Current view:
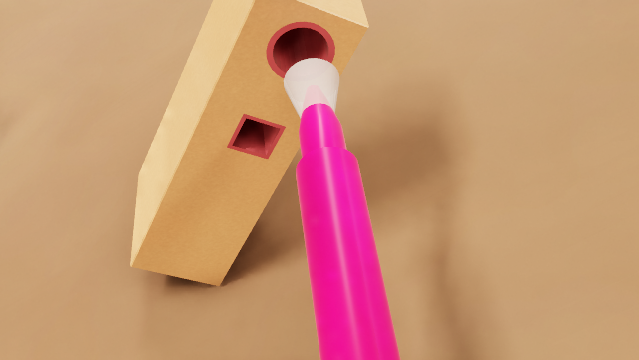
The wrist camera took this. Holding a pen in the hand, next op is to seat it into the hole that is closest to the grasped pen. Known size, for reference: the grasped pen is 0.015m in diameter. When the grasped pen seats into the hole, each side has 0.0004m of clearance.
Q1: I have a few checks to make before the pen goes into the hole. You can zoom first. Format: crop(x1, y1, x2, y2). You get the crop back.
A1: crop(160, 0, 420, 260)
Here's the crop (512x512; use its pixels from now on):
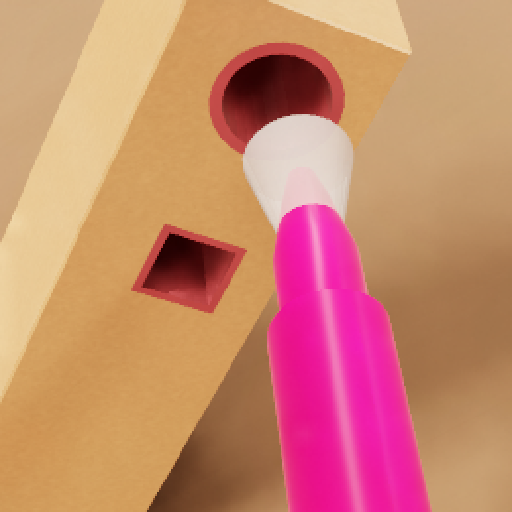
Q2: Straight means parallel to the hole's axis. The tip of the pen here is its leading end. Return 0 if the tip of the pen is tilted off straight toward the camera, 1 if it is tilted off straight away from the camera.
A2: 0
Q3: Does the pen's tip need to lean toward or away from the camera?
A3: It needs to lean away from the camera.
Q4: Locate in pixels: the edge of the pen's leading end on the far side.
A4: (303, 190)
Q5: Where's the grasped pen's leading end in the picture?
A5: (296, 150)
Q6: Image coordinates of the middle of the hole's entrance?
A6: (277, 103)
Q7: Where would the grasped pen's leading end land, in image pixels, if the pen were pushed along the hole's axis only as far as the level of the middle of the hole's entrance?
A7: (286, 95)
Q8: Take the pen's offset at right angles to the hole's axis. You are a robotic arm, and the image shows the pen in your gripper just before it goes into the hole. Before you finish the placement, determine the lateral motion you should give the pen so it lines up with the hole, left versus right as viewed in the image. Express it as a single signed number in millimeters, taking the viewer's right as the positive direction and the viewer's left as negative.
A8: -1.5 mm
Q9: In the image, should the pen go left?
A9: Yes
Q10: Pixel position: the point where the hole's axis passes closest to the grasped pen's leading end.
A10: (286, 158)
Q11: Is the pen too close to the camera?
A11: Yes.
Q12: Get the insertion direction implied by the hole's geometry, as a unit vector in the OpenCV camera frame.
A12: [-0.11, -0.66, 0.74]
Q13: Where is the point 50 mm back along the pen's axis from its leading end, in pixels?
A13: (345, 429)
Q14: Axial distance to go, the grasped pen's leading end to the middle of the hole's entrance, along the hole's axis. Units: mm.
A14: 13.7 mm
